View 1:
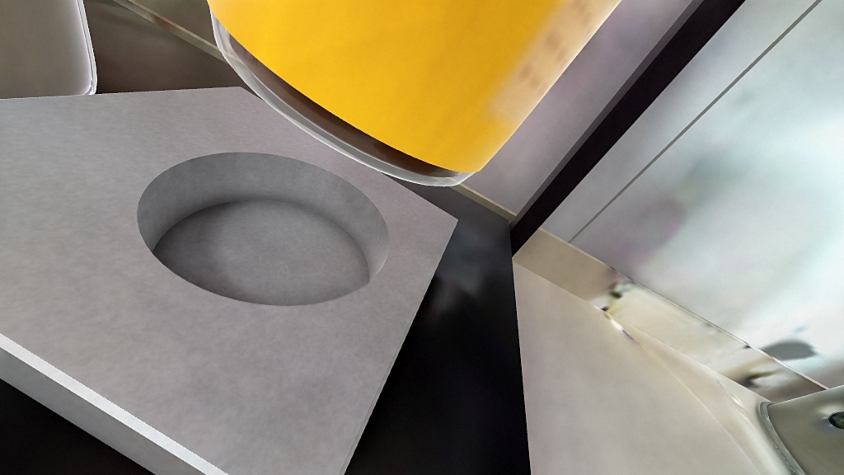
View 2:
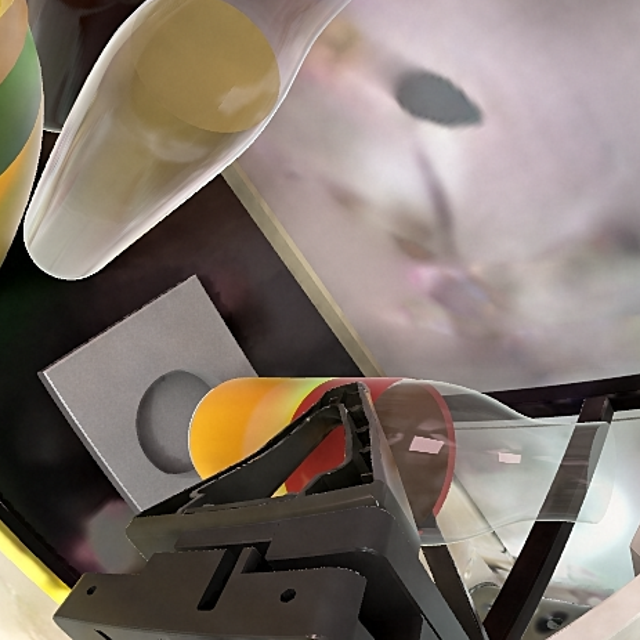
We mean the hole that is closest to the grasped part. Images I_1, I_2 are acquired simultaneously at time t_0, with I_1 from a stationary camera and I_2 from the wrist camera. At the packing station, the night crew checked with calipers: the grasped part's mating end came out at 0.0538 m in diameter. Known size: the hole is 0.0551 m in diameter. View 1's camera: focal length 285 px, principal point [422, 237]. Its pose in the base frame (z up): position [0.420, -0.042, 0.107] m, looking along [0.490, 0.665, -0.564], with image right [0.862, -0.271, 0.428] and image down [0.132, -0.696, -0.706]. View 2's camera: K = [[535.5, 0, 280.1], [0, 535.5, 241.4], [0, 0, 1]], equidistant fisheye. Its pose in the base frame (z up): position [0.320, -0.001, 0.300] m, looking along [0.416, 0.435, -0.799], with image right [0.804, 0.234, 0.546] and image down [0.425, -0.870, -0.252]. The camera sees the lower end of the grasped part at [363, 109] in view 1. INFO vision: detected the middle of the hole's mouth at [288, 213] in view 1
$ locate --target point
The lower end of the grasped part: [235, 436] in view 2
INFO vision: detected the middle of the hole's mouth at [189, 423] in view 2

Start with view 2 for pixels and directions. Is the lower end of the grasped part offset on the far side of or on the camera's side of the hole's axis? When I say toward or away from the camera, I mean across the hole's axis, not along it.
Far side
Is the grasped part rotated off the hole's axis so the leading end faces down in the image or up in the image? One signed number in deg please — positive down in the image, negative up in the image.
-2
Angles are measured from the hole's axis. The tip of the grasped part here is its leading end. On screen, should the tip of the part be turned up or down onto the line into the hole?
down
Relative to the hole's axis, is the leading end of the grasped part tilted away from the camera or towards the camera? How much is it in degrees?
Towards, 7°
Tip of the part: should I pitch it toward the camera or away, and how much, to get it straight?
Away, 7°
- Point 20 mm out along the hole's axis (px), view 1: [303, 143]
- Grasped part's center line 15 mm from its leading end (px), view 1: [399, 32]
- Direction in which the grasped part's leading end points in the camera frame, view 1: [-0.53, 0.67, 0.51]
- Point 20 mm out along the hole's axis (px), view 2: [206, 425]
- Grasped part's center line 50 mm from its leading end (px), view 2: [312, 449]
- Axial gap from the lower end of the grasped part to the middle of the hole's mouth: 32 mm
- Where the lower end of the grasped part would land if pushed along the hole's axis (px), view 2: [205, 432]
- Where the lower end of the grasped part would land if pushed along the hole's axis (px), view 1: [326, 223]
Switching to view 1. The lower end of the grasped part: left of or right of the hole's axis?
Right
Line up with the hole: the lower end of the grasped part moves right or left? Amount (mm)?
Left, 9 mm
